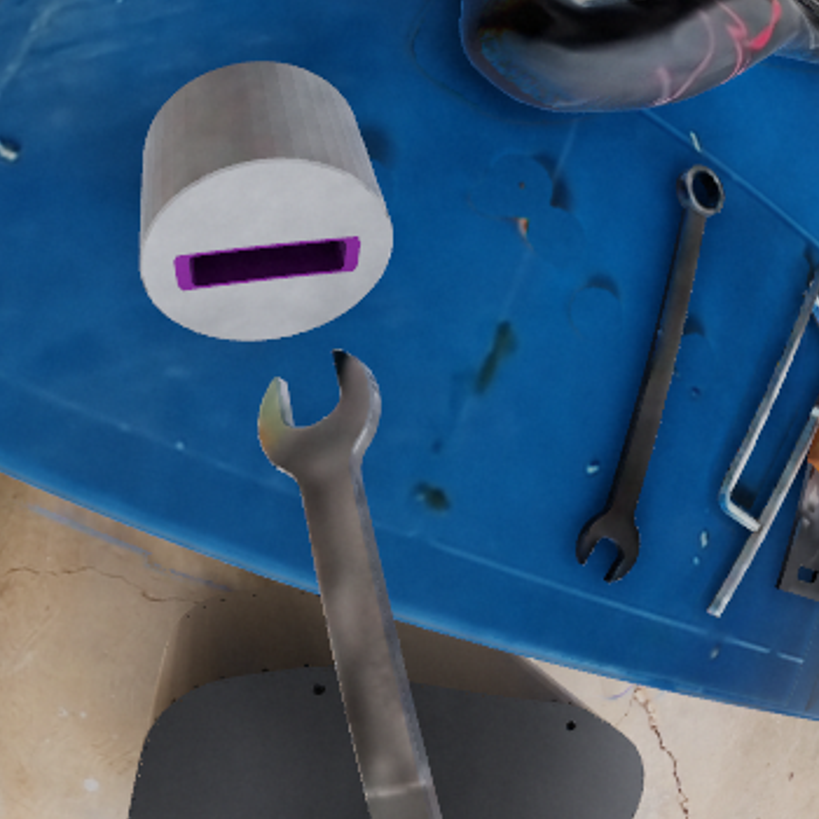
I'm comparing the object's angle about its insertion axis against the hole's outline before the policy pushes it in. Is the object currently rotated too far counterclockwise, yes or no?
Yes.

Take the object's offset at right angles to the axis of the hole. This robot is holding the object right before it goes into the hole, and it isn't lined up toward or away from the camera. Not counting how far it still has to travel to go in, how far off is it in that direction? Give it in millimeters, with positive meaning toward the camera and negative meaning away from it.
-20.5 mm

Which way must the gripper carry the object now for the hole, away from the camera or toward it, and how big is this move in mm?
Toward the camera, 20.5 mm.

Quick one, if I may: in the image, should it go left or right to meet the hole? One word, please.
left
